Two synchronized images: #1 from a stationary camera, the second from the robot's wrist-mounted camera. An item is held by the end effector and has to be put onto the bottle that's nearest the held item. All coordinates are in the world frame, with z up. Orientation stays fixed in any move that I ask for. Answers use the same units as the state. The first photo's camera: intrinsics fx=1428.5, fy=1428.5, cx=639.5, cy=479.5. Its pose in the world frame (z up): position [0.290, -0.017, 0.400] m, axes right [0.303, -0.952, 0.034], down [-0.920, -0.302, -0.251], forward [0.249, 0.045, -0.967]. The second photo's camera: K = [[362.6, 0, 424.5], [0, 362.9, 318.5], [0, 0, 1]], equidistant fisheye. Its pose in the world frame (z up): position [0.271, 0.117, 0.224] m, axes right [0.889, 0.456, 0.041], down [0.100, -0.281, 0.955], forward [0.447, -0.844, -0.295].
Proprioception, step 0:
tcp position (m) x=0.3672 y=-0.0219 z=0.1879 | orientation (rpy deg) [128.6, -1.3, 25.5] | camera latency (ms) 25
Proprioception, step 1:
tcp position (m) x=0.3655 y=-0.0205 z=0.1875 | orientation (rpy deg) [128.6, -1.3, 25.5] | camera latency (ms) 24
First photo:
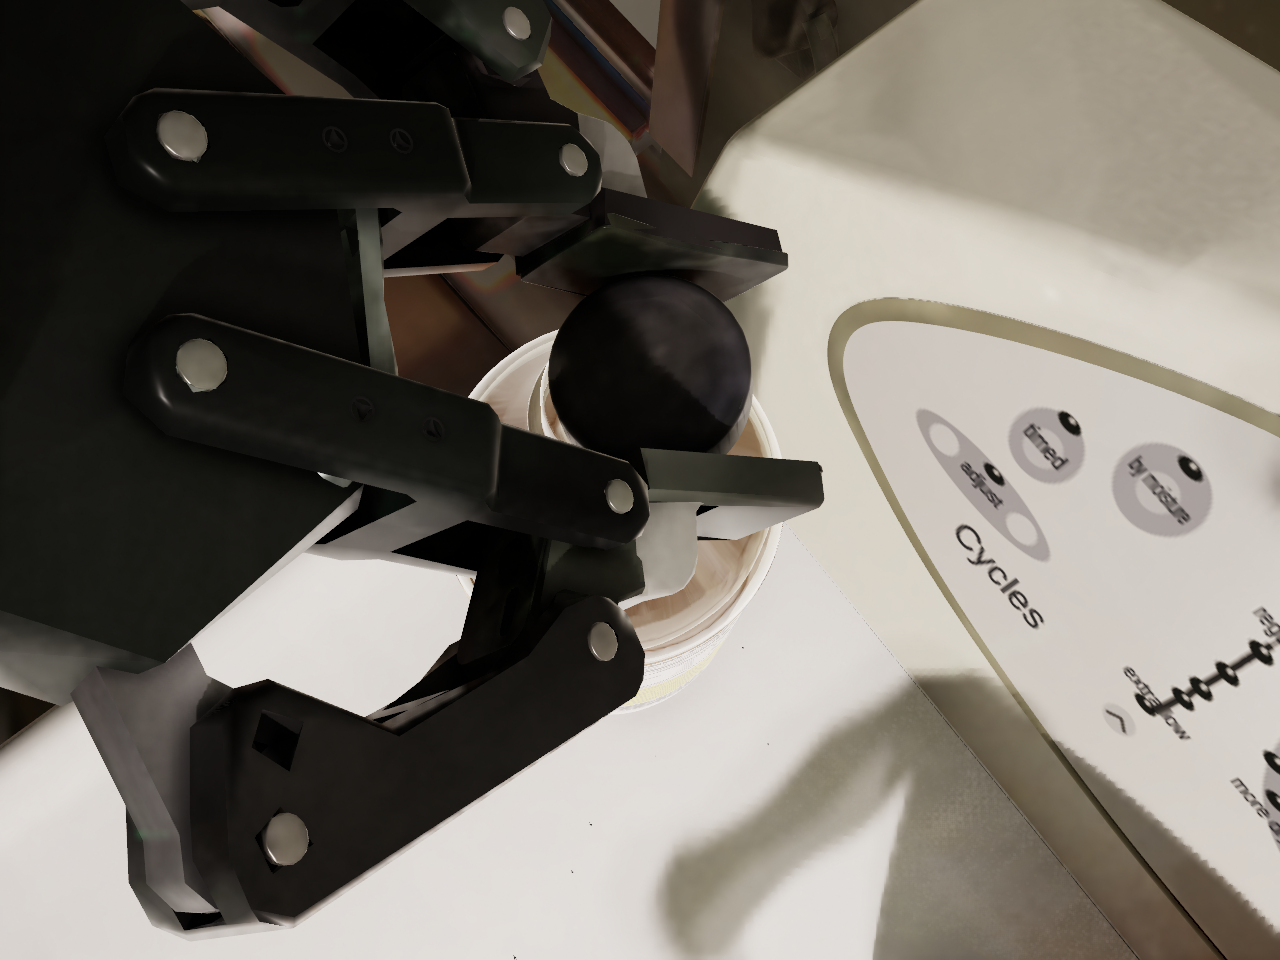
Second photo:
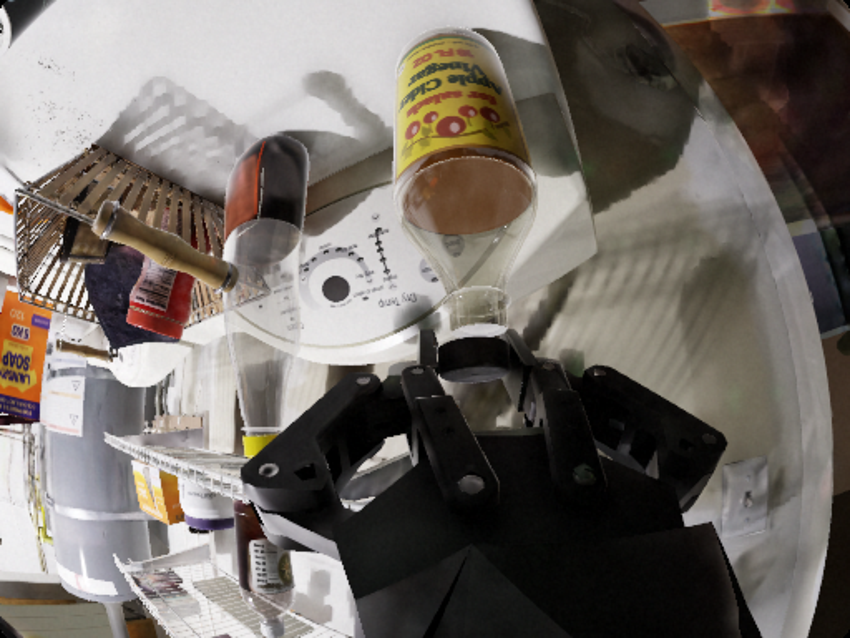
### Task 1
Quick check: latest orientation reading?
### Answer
[128.6, -1.3, 25.5]
